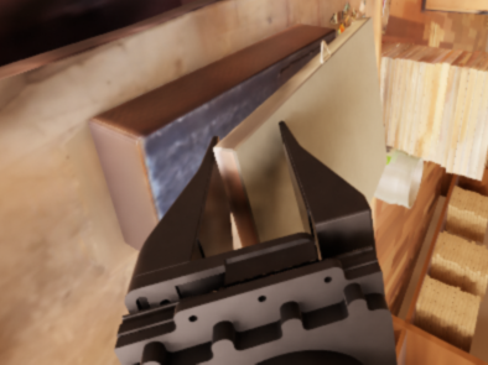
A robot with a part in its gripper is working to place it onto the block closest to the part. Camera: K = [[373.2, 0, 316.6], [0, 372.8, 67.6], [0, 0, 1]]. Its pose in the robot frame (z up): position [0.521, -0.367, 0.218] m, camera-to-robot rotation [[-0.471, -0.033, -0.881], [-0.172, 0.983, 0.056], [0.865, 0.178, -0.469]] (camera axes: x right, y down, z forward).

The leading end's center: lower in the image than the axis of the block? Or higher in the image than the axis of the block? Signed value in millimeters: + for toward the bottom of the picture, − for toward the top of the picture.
13.7
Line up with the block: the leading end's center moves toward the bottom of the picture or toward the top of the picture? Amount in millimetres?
up, 13.7 mm
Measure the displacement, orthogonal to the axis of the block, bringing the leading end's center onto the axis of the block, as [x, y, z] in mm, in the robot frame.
[2.7, -15.1, 0.0]
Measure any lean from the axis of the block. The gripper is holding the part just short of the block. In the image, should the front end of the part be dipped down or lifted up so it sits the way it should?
up
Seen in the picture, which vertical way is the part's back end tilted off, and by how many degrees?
Up, 10°
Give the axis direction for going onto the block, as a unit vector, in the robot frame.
[0.00, 0.00, -1.00]
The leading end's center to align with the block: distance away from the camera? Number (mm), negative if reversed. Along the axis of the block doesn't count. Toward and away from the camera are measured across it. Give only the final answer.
-6.8
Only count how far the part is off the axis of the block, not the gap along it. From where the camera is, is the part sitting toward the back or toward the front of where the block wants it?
back
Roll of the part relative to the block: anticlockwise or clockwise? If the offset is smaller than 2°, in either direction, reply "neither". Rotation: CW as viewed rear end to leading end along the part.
neither
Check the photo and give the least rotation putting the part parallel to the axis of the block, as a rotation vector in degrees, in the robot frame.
[-10, 3, 0]
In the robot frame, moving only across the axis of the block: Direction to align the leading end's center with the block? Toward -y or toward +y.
-y
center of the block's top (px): [273, 121]
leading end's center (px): [327, 156]
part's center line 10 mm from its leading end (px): [339, 158]
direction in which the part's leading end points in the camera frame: [-0.91, -0.01, 0.43]
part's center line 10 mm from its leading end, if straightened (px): [338, 160]
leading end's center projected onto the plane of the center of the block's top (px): [271, 138]
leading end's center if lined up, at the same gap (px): [329, 138]
